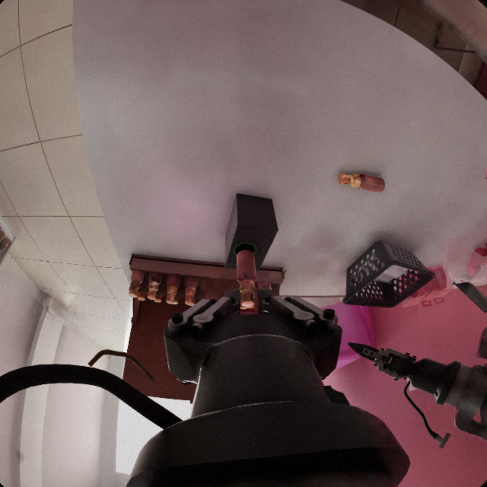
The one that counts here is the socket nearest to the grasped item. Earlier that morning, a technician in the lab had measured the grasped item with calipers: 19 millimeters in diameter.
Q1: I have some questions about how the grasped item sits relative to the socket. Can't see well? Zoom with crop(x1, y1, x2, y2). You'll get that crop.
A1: crop(200, 230, 300, 330)
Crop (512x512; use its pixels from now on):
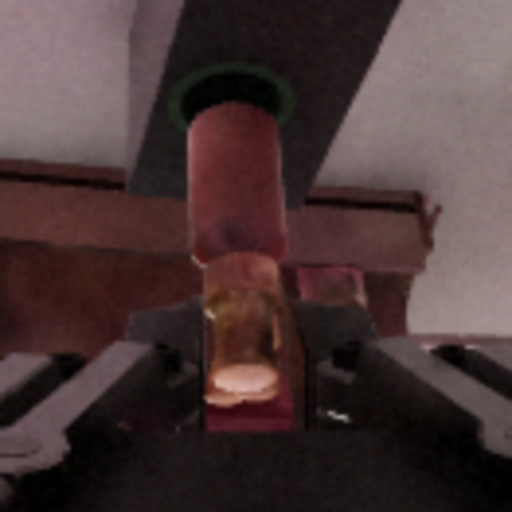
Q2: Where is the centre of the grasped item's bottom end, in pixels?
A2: (232, 126)
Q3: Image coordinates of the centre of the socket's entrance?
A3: (231, 105)
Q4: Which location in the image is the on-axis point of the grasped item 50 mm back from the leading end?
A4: (245, 340)
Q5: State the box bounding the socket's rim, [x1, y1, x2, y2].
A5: [180, 71, 282, 137]
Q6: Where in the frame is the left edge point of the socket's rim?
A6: (179, 108)
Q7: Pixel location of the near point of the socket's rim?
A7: (229, 71)
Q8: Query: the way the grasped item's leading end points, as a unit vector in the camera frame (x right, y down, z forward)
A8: [-0.04, -0.78, 0.62]
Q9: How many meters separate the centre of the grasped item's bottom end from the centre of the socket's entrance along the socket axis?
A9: 0.0073 m
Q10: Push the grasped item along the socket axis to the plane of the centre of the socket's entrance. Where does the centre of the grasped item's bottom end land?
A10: (231, 99)
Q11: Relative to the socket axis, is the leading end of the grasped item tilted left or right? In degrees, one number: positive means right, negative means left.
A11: 0
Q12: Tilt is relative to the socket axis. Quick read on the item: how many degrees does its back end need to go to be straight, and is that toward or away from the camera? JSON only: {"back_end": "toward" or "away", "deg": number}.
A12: {"back_end": "toward", "deg": 3}
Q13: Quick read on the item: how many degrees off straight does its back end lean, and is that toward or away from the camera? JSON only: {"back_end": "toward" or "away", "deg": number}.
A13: {"back_end": "away", "deg": 3}
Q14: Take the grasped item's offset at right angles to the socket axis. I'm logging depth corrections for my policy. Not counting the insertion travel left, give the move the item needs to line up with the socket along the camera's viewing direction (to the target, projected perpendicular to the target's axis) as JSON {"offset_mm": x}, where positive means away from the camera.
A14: {"offset_mm": 2.0}
